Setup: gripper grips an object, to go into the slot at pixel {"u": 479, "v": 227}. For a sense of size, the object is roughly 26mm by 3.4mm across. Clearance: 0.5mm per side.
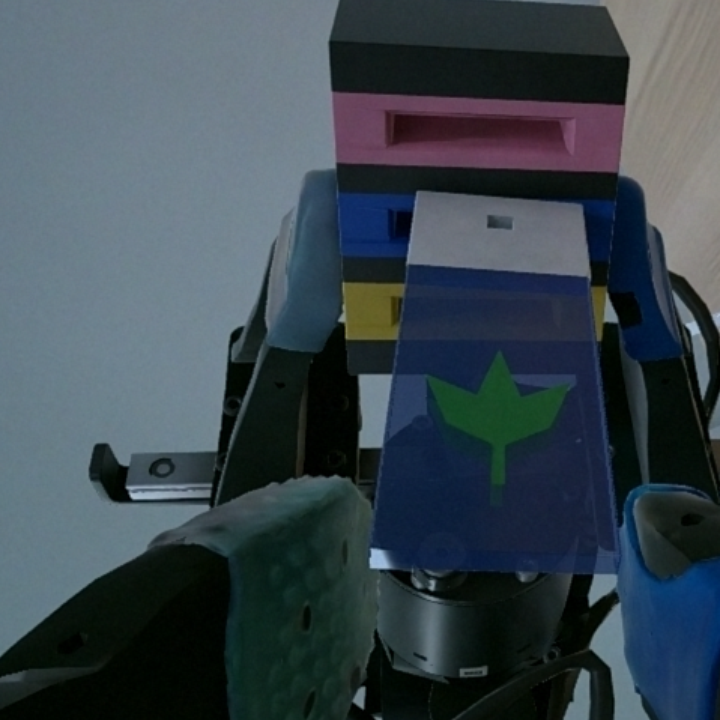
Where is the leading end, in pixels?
(500, 205)
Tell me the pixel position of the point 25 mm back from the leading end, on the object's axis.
(499, 291)
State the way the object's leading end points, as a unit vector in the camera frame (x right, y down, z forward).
[-0.09, -0.62, 0.78]
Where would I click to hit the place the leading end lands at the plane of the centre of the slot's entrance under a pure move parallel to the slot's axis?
(499, 202)
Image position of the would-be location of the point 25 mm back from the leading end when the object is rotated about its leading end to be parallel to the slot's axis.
(508, 283)
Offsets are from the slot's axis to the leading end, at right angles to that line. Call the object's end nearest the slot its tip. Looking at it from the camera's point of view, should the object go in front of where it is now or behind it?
behind
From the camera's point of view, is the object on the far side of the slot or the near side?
The near side
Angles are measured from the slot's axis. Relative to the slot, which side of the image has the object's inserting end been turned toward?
Right
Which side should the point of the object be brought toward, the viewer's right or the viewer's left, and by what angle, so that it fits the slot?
The viewer's left, 3°
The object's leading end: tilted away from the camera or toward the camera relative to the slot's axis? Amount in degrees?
3 degrees toward
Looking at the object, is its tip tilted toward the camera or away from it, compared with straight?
toward
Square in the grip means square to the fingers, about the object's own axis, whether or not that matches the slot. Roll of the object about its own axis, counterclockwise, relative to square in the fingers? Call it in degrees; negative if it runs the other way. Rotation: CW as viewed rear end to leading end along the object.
-7
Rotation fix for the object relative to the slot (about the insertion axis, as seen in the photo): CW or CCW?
CCW
